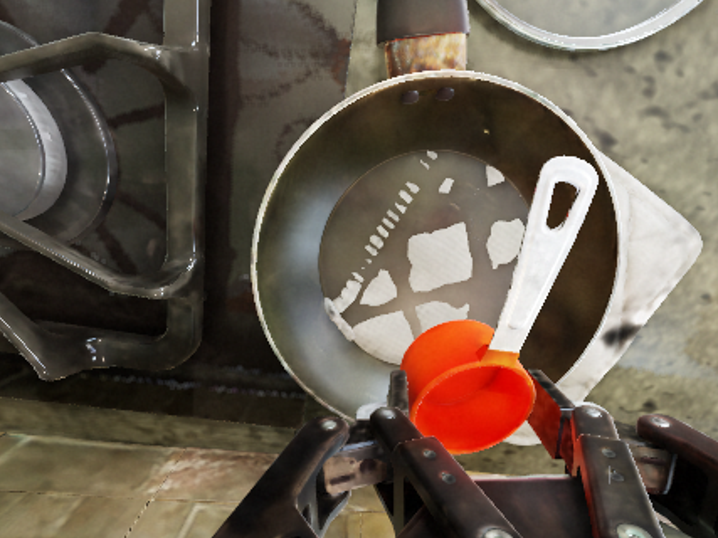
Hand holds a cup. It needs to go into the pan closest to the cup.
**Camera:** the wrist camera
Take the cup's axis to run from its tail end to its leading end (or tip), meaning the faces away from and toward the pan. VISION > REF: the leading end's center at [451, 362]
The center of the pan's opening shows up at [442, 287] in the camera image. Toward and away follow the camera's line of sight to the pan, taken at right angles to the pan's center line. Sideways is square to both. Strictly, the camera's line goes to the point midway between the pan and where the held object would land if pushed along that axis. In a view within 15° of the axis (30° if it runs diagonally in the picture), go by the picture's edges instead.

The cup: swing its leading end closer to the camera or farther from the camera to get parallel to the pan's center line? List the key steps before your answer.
If it were straight, the cup would be seen about 31° from end-on
It's seen about 43° from end-on
Its tail end leans 43 - 31 = 12° farther from the camera, so its leading end points closer to the camera
=> farther
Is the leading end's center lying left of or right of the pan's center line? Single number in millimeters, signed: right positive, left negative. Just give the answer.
-14.0
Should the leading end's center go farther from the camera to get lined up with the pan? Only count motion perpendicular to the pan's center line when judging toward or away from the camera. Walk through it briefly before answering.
Leading end at [451, 362], pan at [442, 287]
Gap along the axis ≈ 35.9 mm
Pushed straight in, it lands at [438, 333]
Its miss has a component of 38.6 px farther from the camera
Scale that way ≈ 1.65 px/mm
Offset = 38.6 / 1.65 = 23.4 mm
=> no
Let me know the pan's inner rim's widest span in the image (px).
371
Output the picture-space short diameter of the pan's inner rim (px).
347
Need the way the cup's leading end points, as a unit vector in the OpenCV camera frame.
[-0.17, -0.54, 0.82]
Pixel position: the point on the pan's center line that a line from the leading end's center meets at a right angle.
[457, 309]
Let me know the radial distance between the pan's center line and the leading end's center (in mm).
27.3
